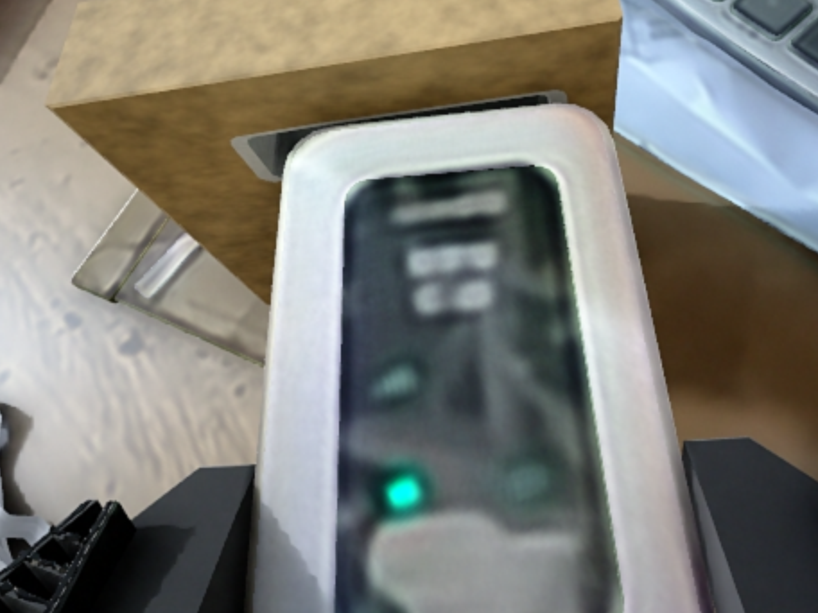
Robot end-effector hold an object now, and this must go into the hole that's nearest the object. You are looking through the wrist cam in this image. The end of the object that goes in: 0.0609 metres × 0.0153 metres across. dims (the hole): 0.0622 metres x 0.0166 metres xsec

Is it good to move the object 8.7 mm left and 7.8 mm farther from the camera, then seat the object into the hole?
Not yet. Swing the object's tail end 3 deg closer to the camera, pivoting on its leading end. Then make that move, and guide it straight in.
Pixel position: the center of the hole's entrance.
x=403, y=138
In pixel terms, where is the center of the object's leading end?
x=446, y=129
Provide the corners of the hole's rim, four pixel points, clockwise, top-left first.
x=243, y=137, x=551, y=91, x=554, y=140, x=274, y=179
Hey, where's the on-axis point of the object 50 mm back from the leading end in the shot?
x=461, y=392
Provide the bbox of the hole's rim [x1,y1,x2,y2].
[243, 91, 554, 179]
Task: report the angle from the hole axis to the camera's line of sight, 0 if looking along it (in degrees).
54 deg
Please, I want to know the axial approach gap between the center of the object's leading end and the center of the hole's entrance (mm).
3.9 mm
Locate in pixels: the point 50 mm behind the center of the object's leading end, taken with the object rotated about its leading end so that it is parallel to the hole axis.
x=464, y=388
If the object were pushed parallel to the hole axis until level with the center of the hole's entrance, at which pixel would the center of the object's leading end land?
x=445, y=113
